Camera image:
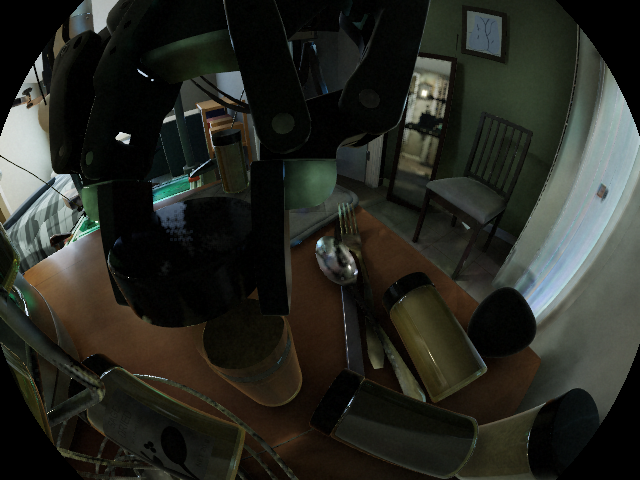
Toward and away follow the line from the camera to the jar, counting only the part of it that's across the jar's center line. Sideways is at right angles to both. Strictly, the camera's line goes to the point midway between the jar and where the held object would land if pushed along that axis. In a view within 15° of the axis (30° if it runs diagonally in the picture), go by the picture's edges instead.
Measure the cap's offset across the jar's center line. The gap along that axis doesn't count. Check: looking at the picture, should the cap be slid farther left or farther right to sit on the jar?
Farther right
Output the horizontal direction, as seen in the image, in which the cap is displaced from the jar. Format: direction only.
left
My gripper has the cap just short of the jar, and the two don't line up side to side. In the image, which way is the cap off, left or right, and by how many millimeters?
Left, 4 mm
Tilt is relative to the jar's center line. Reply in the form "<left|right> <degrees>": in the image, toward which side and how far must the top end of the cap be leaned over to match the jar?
left 6.9
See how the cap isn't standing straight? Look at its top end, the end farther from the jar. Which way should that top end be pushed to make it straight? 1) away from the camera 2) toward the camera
2
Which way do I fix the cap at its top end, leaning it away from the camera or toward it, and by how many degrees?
Toward the camera, 7.5°
